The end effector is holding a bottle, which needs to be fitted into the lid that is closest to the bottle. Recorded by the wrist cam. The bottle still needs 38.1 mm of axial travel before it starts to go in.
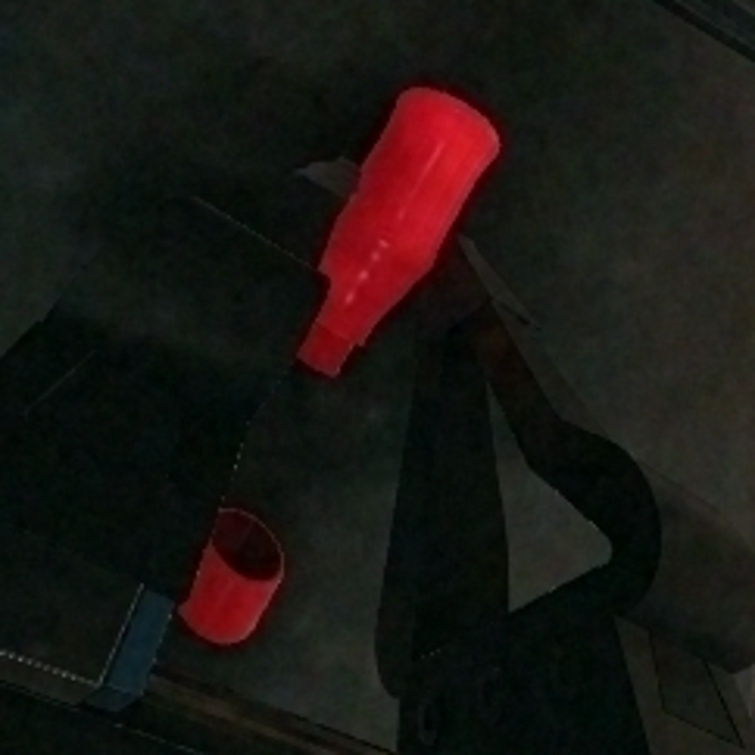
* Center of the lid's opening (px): [246, 543]
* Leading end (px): [309, 357]
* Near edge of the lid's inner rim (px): [233, 568]
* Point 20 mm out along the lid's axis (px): [297, 456]
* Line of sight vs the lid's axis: 61°
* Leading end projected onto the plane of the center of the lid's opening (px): [216, 510]
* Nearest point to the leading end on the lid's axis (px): [340, 382]
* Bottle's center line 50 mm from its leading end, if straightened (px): [415, 183]

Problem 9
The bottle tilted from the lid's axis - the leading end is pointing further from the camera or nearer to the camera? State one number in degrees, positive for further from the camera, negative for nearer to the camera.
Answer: -1

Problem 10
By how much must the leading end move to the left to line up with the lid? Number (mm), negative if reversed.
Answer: -9.3

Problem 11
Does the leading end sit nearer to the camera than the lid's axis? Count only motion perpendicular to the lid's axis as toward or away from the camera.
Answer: No
